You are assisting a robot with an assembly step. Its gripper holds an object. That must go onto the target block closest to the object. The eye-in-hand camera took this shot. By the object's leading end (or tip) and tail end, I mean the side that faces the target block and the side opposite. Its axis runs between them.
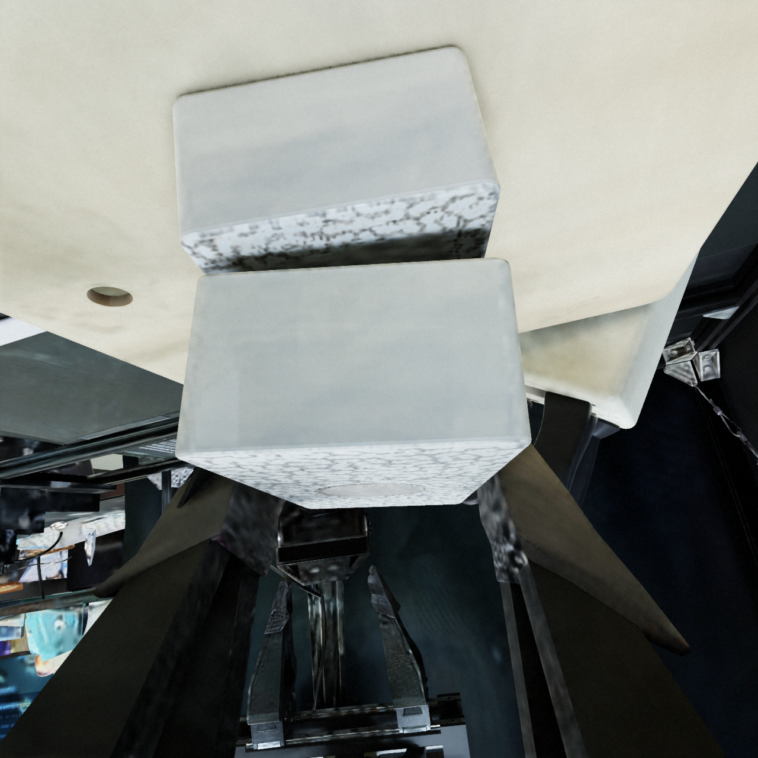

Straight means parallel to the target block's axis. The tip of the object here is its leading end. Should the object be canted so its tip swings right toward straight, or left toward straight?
Left
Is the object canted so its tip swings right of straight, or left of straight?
Right
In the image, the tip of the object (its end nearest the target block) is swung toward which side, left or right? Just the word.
right
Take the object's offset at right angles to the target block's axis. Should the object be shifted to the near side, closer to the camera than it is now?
Yes
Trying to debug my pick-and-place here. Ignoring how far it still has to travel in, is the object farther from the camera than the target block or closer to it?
Farther
